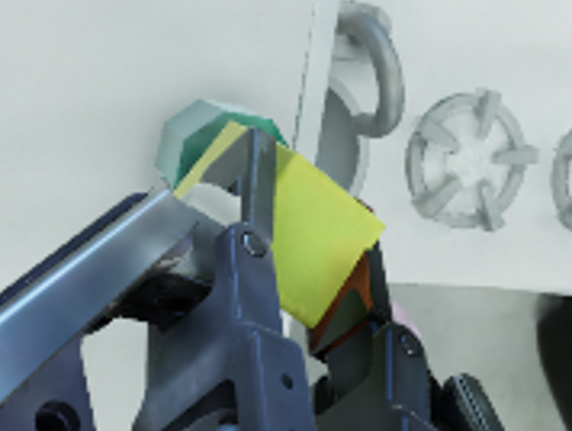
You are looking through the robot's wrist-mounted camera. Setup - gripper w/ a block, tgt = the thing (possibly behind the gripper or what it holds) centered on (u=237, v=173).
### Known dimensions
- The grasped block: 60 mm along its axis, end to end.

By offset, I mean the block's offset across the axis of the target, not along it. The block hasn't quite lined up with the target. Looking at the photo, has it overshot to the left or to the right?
It has overshot to the left.
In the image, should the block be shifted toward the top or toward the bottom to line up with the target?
Toward the top
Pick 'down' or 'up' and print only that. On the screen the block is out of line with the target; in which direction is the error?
down
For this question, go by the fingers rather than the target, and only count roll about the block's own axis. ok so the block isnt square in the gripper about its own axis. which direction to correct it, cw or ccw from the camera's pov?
ccw
